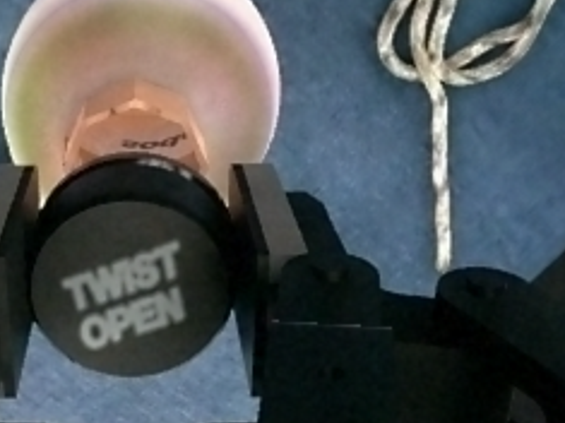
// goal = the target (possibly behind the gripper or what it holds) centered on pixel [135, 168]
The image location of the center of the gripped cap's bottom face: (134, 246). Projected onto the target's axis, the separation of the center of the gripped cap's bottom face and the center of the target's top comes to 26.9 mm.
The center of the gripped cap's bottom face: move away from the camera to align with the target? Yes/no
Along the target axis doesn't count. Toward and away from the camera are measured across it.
No

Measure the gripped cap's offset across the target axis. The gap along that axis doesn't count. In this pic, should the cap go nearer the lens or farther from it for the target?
Nearer
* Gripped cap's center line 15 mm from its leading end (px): (133, 287)
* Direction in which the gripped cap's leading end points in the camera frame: [0.00, -0.23, 0.97]
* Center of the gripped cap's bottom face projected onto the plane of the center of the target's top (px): (135, 182)
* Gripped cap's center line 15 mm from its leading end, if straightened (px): (134, 291)
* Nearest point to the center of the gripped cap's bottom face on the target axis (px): (135, 230)
